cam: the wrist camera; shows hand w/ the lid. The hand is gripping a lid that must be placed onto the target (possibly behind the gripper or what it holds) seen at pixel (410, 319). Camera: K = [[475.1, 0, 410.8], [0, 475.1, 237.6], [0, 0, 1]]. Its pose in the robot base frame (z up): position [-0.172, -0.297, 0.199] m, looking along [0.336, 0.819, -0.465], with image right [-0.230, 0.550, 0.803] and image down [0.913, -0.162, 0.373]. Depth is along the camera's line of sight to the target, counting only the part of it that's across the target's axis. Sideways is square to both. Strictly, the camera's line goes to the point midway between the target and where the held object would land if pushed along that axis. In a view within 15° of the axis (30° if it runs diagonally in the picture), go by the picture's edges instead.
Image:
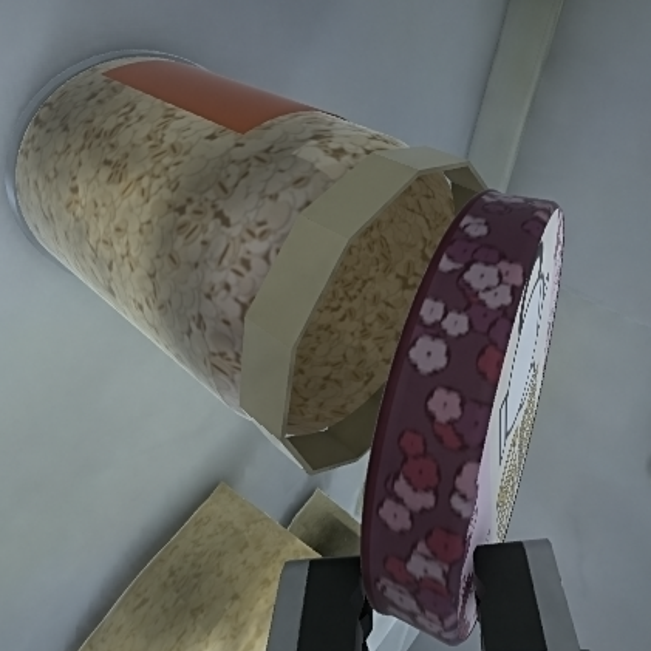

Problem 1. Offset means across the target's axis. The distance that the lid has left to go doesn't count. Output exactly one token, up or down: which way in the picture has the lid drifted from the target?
down

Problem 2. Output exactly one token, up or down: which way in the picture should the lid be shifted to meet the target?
up

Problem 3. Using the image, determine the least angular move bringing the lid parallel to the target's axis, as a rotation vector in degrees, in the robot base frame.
[9, 10, 0]

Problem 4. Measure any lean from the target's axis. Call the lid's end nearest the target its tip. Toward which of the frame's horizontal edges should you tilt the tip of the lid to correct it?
Toward the top edge

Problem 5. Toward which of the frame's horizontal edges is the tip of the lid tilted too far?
Toward the bottom edge
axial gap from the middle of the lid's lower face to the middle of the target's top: 19.8 mm
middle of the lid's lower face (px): [455, 381]
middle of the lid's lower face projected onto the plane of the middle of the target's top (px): [396, 346]
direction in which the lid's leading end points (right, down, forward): [-0.91, -0.18, 0.38]

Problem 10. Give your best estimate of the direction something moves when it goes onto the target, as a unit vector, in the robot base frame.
[0.00, 0.00, -1.00]

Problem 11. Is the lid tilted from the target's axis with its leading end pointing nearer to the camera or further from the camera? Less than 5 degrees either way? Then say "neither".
neither

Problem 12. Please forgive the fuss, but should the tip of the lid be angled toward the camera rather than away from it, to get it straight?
No

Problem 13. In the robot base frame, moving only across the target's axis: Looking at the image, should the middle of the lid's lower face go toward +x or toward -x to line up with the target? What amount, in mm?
-x, 7.4 mm
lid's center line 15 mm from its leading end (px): [511, 398]

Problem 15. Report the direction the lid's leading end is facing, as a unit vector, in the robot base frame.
[0.17, -0.16, -0.97]
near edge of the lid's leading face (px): [391, 351]
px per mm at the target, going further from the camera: 1.4

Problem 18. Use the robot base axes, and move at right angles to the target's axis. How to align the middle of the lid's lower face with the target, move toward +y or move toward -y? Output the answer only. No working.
+y
